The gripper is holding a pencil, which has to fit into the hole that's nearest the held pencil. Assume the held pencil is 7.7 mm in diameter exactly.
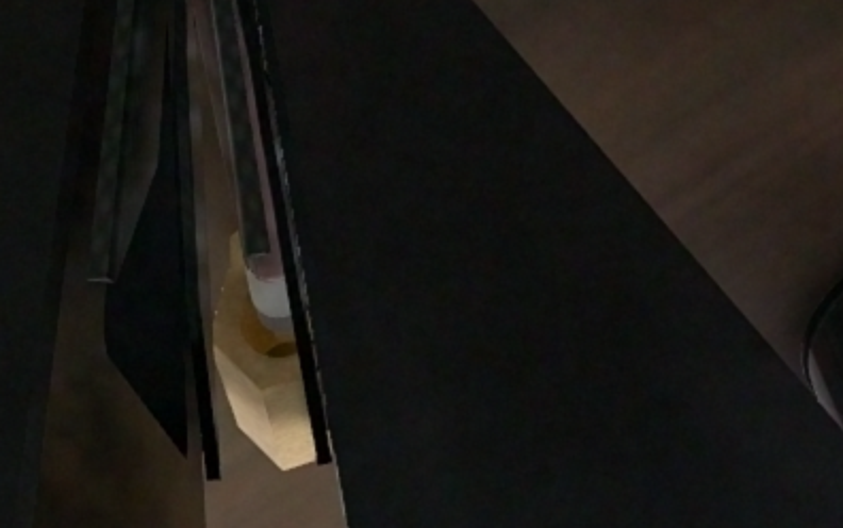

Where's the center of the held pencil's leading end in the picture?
(283, 312)

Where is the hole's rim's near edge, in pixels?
(286, 357)

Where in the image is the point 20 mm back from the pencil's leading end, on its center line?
(270, 235)

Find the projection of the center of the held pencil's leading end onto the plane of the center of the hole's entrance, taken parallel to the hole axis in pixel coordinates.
(284, 317)

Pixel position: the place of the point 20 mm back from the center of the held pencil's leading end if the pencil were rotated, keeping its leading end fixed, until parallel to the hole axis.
(272, 258)

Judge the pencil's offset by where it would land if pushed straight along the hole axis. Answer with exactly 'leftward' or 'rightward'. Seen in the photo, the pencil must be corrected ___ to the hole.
leftward

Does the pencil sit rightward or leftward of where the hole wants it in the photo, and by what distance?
Rightward, 1 mm

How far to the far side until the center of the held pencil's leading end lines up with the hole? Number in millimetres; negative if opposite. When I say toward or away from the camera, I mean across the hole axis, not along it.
0

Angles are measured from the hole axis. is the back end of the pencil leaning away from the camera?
yes

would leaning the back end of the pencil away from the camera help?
no
